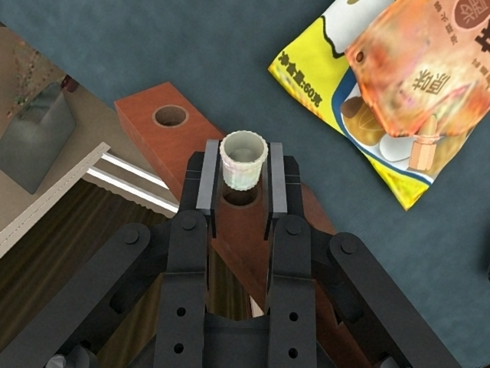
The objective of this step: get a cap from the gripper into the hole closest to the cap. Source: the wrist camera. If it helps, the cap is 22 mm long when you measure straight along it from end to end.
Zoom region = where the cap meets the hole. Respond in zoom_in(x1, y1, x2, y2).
zoom_in(180, 90, 290, 200)
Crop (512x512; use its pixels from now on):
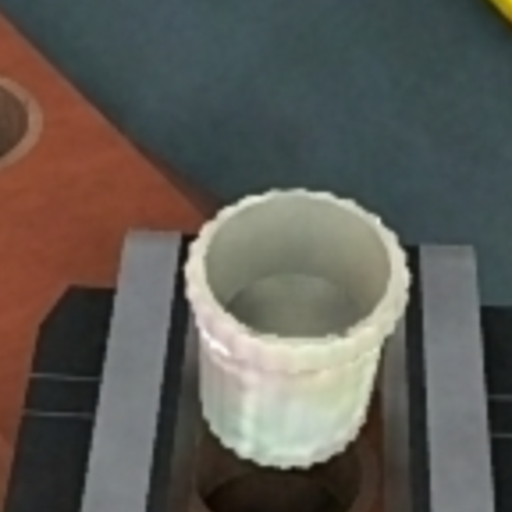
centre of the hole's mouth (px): [276, 470]
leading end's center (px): [283, 409]
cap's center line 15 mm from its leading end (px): [288, 313]
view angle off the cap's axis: 36°
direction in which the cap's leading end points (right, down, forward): [-0.04, 0.57, 0.82]
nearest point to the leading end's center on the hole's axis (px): [280, 395]
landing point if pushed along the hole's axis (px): [279, 483]

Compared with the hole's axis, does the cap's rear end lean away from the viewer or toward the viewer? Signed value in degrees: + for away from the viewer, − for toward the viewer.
-3

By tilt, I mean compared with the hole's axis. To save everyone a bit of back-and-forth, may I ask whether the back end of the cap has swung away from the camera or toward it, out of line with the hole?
Toward

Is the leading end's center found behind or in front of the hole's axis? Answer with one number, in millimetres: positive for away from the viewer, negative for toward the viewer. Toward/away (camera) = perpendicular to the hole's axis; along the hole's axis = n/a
-2
